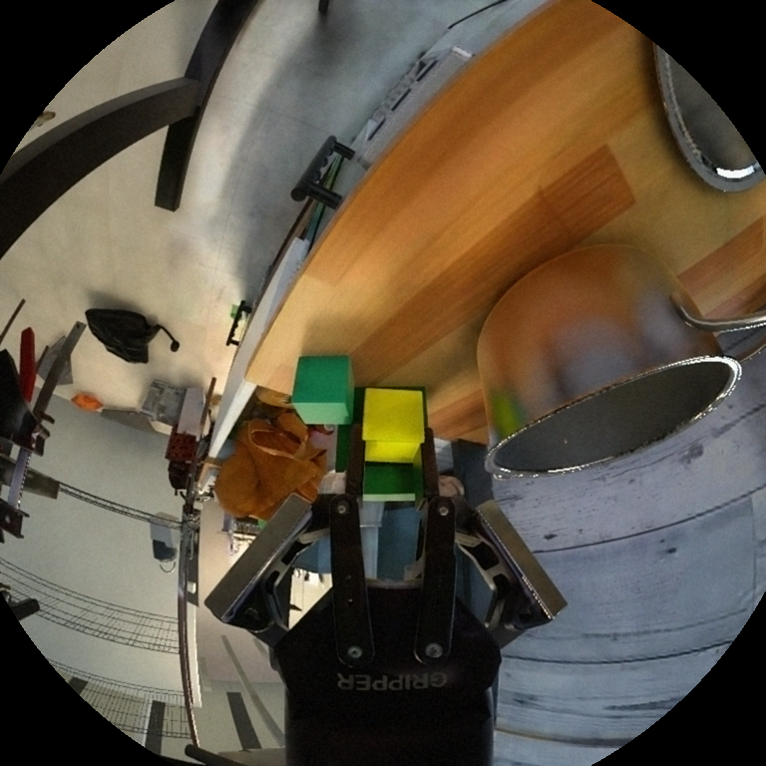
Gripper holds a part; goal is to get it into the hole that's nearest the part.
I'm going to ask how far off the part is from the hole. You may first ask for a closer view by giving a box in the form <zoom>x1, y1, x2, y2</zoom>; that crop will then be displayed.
<zoom>320, 390, 430, 500</zoom>
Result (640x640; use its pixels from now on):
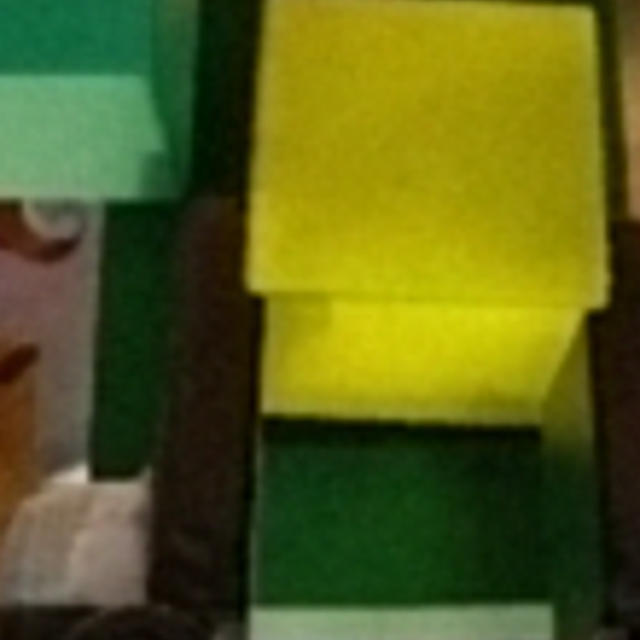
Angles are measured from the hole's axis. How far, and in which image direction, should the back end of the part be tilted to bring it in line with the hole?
5° to the left
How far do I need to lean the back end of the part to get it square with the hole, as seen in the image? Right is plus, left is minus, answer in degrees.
-5°
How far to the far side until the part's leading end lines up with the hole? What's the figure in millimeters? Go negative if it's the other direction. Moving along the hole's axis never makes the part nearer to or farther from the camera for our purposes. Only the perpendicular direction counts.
0.6
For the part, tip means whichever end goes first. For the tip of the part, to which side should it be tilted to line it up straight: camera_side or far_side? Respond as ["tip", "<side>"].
["tip", "far_side"]
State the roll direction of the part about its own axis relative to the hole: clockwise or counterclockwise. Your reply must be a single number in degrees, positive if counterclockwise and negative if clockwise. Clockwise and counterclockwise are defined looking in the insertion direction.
-2
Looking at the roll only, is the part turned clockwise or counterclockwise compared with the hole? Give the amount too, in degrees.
2° clockwise
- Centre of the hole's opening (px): (402, 299)
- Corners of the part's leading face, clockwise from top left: (257, 143), (543, 158), (550, 428), (241, 414)
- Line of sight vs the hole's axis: 19°
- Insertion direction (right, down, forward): [0.01, 0.51, 0.86]
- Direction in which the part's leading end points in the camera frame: [-0.07, 0.57, 0.82]
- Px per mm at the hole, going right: 9.9
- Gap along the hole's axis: 6.7 mm
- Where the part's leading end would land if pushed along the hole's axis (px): (399, 304)
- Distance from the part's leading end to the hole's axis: 0.7 mm
